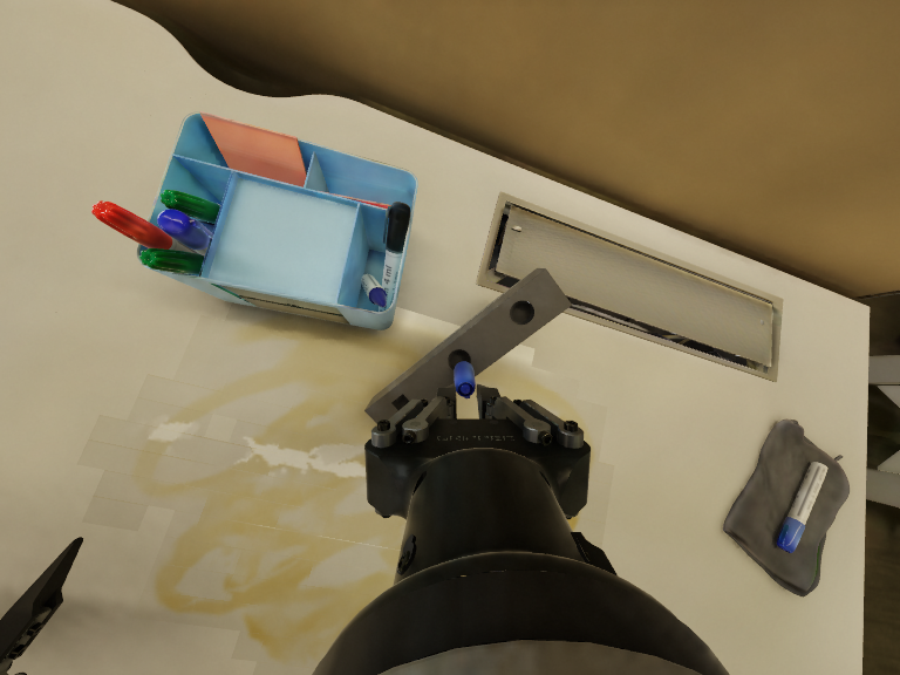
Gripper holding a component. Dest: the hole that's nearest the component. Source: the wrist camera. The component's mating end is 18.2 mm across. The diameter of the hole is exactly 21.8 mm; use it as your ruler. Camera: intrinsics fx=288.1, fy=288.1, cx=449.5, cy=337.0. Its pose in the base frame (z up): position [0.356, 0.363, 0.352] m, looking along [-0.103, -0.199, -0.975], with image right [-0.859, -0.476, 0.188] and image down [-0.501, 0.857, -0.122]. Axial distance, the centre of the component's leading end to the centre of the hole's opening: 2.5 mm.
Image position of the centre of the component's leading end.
(463, 370)
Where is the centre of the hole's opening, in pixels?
(459, 360)
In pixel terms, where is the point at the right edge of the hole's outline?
(470, 360)
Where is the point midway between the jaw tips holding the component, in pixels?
(465, 385)
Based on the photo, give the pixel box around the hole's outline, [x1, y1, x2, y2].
[447, 349, 470, 371]
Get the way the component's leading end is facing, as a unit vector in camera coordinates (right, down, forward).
[0.01, -0.24, 0.97]
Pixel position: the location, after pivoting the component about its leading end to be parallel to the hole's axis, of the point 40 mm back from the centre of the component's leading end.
(464, 388)
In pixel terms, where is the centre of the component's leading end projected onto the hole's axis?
(459, 361)
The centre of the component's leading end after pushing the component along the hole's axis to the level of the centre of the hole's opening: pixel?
(463, 369)
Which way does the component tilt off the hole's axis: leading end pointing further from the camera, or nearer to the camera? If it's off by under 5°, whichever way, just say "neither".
neither
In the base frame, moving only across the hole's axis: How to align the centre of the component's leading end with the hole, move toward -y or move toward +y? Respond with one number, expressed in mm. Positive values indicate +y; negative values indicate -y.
-5
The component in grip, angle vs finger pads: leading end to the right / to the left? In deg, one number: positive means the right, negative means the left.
0
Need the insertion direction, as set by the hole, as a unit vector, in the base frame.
[0.00, -0.42, -0.91]
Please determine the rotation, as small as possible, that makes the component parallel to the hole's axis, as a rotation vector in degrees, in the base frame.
[-1, 1, 0]
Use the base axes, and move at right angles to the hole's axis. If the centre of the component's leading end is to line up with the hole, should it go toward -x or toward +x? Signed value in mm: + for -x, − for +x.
-8
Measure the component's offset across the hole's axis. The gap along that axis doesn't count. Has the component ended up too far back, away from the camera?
Yes
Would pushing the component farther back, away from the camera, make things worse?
Yes
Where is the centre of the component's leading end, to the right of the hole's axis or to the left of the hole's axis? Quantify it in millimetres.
right, 4 mm
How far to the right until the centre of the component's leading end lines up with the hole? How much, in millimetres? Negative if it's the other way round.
-4
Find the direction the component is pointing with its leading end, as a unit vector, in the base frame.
[0.01, -0.41, -0.91]
